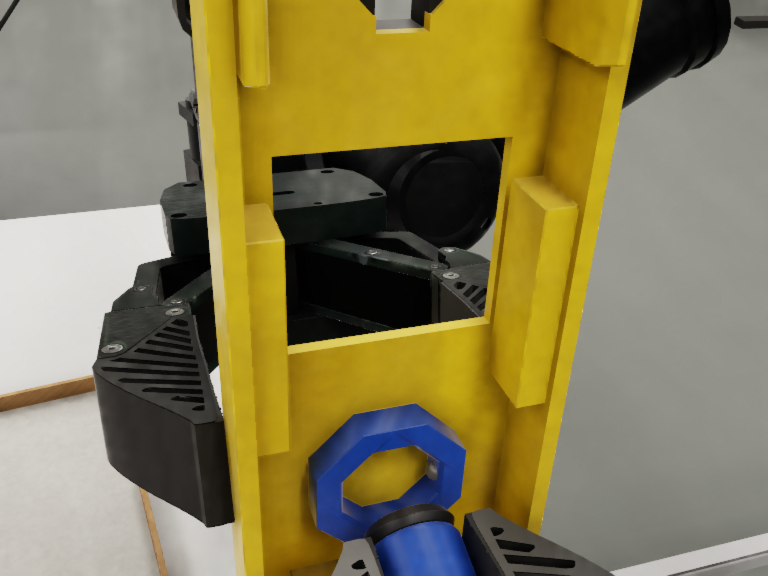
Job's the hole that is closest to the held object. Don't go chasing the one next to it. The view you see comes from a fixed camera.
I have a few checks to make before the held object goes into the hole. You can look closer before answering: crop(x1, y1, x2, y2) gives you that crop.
crop(300, 336, 540, 576)
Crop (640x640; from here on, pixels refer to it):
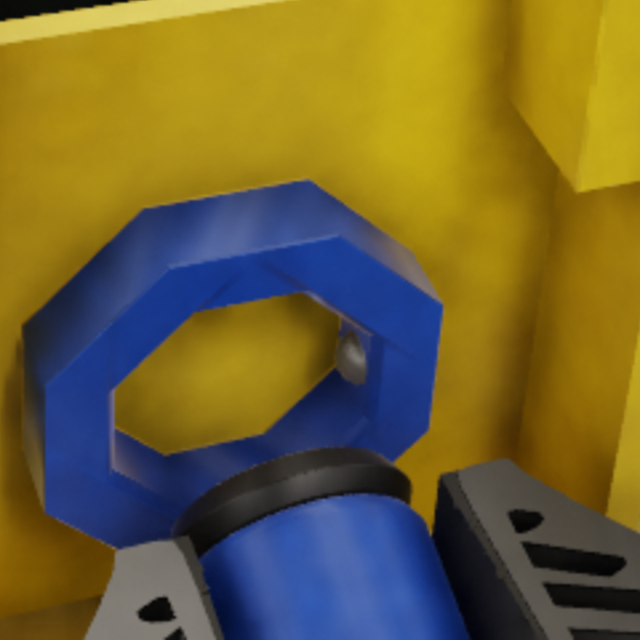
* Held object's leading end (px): (279, 501)
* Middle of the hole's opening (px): (244, 411)
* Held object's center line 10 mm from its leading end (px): (317, 612)
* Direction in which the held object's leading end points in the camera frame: [-0.30, -0.75, 0.59]
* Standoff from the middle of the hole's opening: 7.3 mm
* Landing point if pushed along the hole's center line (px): (251, 440)
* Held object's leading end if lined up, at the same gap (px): (272, 471)
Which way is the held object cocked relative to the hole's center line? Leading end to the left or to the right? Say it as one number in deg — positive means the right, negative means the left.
6
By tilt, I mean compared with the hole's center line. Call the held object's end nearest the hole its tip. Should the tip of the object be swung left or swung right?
It should be swung left.
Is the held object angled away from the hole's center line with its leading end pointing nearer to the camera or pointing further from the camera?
Nearer
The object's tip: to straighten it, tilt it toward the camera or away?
Away, by 18°.
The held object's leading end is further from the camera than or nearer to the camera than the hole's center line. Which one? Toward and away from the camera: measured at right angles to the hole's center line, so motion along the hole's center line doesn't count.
Further
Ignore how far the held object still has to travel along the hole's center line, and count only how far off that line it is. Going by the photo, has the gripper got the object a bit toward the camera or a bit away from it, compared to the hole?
A bit away from the camera, 3.7 mm.
